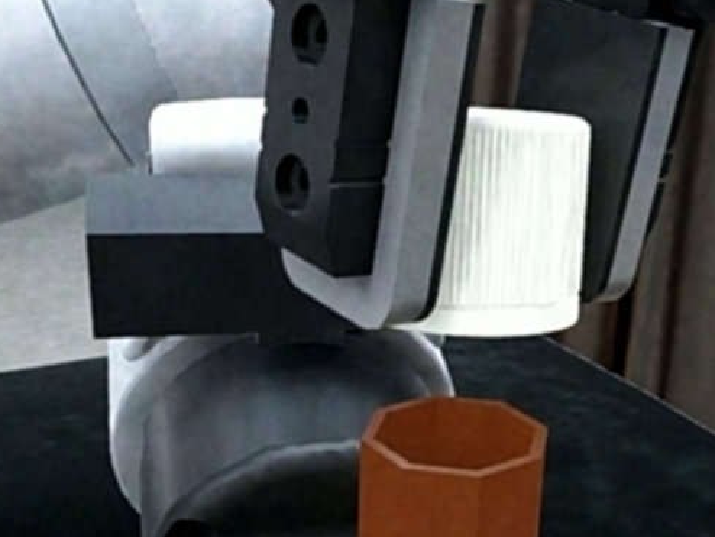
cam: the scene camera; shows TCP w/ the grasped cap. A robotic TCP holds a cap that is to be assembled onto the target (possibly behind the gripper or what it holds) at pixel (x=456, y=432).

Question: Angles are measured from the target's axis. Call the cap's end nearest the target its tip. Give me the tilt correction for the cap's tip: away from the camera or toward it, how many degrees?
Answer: Away from the camera, 8°
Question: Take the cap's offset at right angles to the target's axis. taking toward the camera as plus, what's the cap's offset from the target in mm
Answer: -11 mm
